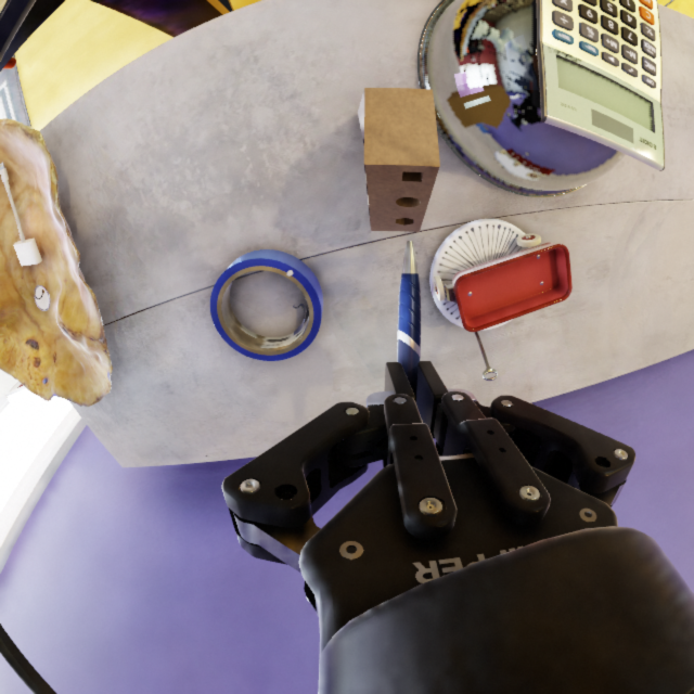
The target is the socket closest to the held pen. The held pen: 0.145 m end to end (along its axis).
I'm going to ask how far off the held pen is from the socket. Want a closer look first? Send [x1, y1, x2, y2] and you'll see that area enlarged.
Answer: [340, 130, 530, 320]
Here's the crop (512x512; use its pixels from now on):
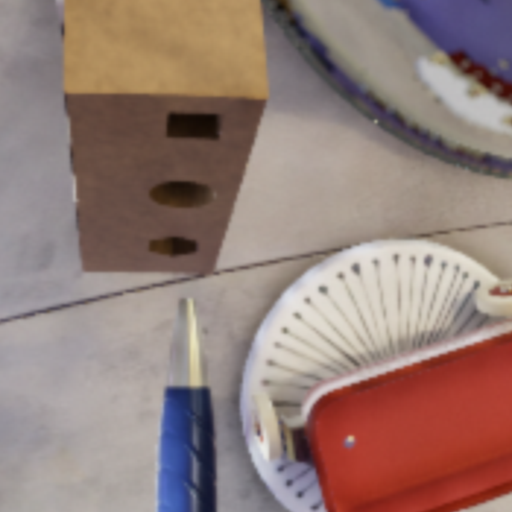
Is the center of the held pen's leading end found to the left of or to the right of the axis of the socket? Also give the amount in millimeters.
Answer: 0.5 mm right
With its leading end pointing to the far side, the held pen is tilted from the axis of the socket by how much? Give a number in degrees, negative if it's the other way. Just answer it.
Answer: -12
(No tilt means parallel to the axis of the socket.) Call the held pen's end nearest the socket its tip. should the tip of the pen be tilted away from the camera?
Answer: yes
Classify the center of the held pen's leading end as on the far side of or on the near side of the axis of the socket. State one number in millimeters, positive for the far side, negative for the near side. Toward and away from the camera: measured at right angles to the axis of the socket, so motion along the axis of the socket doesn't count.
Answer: -5.3
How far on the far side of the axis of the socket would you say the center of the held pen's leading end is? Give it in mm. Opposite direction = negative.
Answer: -5.3
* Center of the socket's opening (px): (182, 194)
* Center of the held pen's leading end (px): (187, 299)
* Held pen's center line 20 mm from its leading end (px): (187, 412)
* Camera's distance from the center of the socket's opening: 18.0 cm
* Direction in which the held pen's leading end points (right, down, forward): [-0.01, -0.98, -0.20]
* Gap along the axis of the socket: 22.6 mm
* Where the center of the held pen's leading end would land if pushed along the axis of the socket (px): (185, 183)
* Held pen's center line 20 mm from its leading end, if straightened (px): (187, 410)
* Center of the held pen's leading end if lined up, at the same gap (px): (184, 308)
